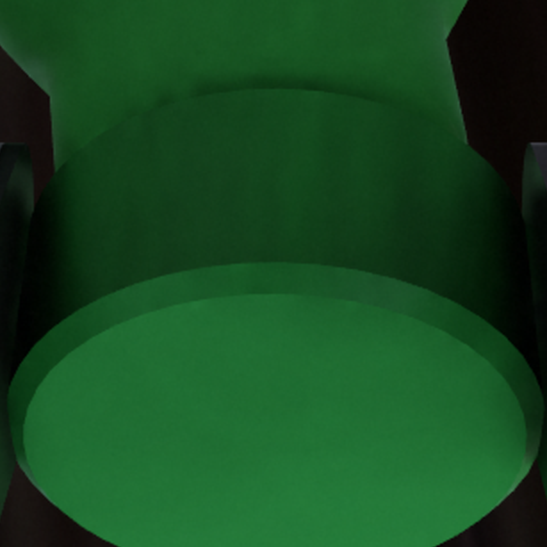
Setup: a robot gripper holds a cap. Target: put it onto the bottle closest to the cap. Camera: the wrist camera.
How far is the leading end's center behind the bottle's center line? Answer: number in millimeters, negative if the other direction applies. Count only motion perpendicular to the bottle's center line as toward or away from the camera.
0.3

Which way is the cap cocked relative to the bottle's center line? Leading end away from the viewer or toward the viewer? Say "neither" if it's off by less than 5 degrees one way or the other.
Away

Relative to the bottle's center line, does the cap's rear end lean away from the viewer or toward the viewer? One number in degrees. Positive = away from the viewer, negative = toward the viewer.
-10

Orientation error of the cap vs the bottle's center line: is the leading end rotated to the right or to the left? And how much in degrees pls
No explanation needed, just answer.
7 degrees right

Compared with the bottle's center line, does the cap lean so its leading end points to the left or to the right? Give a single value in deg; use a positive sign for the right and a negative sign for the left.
7

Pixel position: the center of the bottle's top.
[267, 203]

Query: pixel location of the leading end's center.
[277, 259]

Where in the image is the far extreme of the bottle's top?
[281, 297]

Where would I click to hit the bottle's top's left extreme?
[64, 233]

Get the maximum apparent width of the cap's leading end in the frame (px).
499

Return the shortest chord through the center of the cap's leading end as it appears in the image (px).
314

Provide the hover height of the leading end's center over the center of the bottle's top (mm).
5.1

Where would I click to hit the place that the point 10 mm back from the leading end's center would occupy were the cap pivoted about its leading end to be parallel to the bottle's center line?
[294, 373]

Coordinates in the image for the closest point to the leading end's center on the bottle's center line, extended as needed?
[275, 257]

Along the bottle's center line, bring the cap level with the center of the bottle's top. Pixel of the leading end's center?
[270, 204]

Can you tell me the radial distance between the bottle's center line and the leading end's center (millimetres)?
0.3
